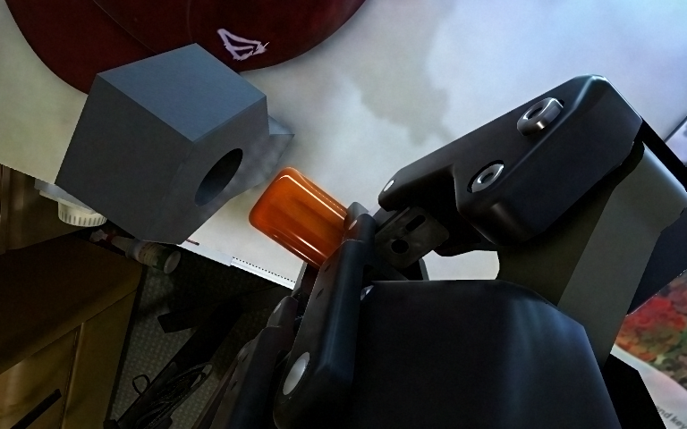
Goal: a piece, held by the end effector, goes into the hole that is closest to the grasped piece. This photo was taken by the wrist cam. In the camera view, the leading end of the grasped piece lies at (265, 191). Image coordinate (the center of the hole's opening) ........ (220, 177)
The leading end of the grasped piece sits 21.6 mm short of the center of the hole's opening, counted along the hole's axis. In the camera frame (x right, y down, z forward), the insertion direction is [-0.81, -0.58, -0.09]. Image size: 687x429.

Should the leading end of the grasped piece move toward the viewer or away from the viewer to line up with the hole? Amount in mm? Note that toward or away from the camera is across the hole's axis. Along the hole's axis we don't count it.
Away, 9.5 mm
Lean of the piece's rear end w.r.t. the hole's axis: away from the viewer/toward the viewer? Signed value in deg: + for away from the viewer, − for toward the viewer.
7
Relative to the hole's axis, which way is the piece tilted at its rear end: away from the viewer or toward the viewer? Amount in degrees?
Away, 7 degrees
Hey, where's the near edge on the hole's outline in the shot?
(209, 171)
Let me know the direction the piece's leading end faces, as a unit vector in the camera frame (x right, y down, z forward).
[-0.78, -0.59, -0.21]
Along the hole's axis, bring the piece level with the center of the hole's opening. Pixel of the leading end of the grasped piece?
(223, 161)
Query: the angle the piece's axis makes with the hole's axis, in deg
7 degrees
